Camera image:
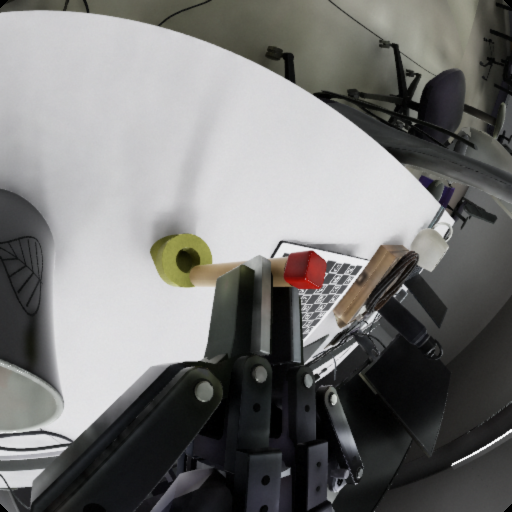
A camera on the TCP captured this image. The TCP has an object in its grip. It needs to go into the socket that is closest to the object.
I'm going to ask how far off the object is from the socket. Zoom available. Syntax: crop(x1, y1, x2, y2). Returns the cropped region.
crop(140, 200, 250, 310)
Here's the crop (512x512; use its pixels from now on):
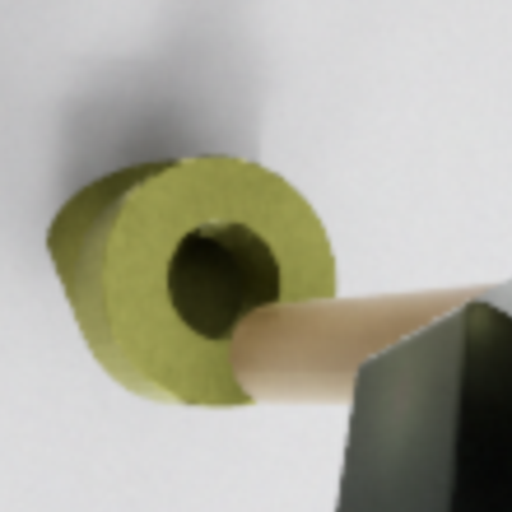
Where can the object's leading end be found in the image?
[275, 354]
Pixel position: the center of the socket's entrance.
[224, 280]
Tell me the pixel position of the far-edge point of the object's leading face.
[317, 346]
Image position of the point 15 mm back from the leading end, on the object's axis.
[332, 352]
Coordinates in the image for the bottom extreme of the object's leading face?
[283, 403]
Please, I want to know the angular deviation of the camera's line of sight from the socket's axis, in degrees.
20
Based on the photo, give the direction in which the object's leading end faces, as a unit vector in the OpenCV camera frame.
[-0.65, 0.09, 0.76]
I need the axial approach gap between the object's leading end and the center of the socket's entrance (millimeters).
8.4
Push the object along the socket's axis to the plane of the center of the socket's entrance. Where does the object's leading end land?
[252, 356]
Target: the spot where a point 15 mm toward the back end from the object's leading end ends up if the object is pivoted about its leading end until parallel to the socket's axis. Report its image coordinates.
[322, 350]
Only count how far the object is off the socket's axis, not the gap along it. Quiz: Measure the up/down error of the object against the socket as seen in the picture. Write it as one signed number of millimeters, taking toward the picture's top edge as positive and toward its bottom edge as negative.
-10.7 mm
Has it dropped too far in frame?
Yes
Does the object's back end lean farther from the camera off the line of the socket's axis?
yes
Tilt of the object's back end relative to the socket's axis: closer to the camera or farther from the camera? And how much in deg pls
5° farther
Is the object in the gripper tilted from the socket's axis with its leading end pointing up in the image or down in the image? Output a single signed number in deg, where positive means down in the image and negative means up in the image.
-2
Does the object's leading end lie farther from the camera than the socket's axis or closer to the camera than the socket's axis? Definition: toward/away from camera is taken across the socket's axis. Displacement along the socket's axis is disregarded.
farther
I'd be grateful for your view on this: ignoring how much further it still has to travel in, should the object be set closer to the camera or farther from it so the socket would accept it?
closer
